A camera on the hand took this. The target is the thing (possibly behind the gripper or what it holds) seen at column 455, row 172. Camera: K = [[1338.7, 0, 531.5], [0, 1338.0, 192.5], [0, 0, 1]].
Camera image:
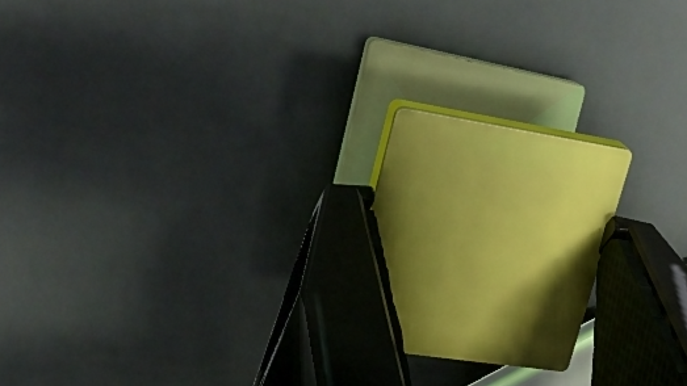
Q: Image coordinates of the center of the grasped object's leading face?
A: [479, 236]
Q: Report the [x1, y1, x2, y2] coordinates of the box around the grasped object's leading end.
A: [331, 97, 624, 360]
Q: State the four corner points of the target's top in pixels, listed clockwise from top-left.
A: [370, 37], [588, 85], [532, 296], [318, 261]
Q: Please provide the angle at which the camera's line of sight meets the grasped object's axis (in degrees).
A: 27
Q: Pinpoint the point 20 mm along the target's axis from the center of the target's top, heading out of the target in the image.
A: [498, 218]
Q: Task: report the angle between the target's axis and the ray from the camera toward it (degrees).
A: 19
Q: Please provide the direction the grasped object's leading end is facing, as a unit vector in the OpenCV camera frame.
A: [-0.30, -0.33, 0.89]
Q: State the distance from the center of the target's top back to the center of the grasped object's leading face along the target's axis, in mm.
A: 15.1
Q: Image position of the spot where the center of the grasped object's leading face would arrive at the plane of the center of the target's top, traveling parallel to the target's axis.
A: [448, 200]
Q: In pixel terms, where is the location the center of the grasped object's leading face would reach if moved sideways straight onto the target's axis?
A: [486, 205]
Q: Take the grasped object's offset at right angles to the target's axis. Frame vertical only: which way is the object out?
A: Toward the bottom
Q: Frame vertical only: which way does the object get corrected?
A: Toward the top
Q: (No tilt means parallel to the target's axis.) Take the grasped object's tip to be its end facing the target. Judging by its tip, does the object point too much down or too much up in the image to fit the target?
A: up
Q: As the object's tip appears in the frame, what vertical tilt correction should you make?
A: Tip tilted down
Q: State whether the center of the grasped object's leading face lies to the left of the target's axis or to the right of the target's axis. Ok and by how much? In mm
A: 0.8 mm left
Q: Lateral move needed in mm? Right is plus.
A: 0.8 mm
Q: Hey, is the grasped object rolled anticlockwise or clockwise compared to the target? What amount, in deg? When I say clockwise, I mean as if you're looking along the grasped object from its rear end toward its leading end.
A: 0 deg
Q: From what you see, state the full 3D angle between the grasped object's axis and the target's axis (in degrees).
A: 5
